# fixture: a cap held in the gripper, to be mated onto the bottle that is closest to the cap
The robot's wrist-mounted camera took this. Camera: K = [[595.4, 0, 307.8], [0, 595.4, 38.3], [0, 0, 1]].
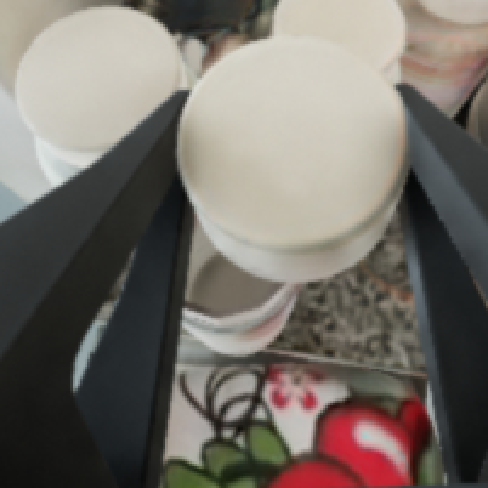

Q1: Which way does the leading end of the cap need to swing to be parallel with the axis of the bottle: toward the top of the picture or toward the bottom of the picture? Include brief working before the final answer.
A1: Leading end at (296, 178)
20 mm back along its center line: (294, 135)
If it were straight, that would be at (301, 143)
The difference has a component of 7.8 px toward the top of the picture
At about 5.63 px/mm, that's 7.8 / 5.63 = 1.4 mm
Its tail end leans asin(1.4 / 20) = 4° that way, so its leading end points toward the bottom of the picture
So: up

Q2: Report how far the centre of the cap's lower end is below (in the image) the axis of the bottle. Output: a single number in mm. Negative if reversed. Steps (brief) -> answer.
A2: Leading end at (296, 178), bottle at (224, 228)
Gap along the axis ≈ 12.9 mm
Pushed straight on, it lands at (293, 195)
Its miss has a component of 34.1 px toward the top of the picture
Scale that way ≈ 4.77 px/mm
Offset = 34.1 / 4.77 = 7.1 mm
So: -7.1
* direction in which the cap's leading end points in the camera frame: [0.00, 0.56, 0.83]
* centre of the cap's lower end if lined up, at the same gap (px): (220, 213)
